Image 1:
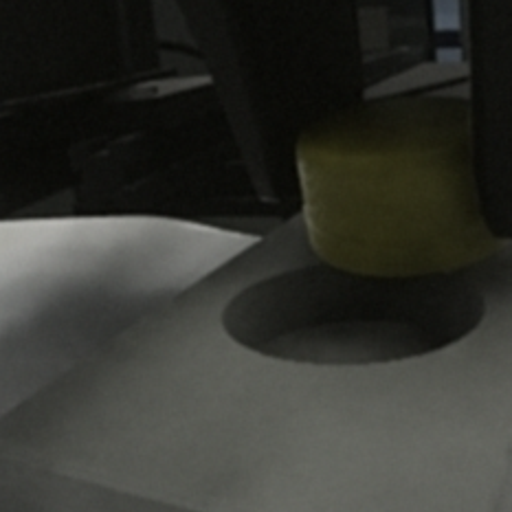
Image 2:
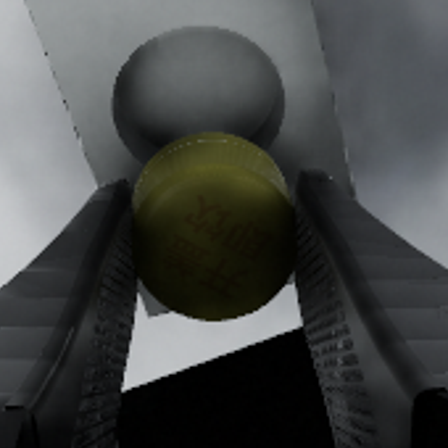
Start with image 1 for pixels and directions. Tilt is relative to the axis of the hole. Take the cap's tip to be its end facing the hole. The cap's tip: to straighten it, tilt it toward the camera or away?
Toward, by 8°.
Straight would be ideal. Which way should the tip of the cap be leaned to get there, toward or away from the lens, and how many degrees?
Toward the lens, 8°
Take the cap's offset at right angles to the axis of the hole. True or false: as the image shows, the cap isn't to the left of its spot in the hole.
True
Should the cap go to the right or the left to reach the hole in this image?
The left
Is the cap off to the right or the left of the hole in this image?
The right
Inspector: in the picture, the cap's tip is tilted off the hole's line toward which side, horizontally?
Right
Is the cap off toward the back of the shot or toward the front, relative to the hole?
Toward the back
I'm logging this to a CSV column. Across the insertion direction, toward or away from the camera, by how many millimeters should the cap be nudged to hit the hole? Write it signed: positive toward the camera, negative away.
17.3
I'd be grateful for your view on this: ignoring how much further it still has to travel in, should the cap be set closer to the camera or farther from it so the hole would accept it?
closer
